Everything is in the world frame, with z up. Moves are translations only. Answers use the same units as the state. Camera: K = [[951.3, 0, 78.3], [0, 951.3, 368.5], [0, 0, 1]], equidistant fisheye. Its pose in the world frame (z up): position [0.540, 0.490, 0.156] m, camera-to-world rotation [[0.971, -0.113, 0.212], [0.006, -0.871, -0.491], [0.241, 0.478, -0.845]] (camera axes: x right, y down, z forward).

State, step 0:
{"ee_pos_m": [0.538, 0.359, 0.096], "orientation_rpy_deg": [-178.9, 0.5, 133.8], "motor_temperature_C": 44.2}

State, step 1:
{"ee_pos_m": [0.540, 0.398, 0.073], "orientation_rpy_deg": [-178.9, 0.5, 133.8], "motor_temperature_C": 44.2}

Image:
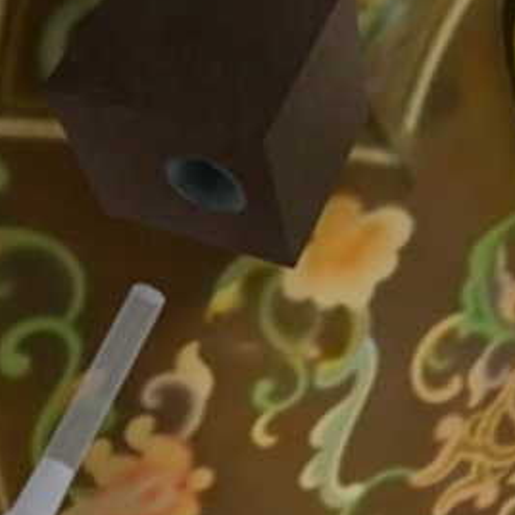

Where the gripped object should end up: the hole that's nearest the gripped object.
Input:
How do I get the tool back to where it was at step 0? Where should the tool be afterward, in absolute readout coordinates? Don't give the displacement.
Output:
[0.538, 0.359, 0.096]
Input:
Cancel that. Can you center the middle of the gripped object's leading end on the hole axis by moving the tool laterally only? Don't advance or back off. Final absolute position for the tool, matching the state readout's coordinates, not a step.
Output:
[0.539, 0.405, 0.079]
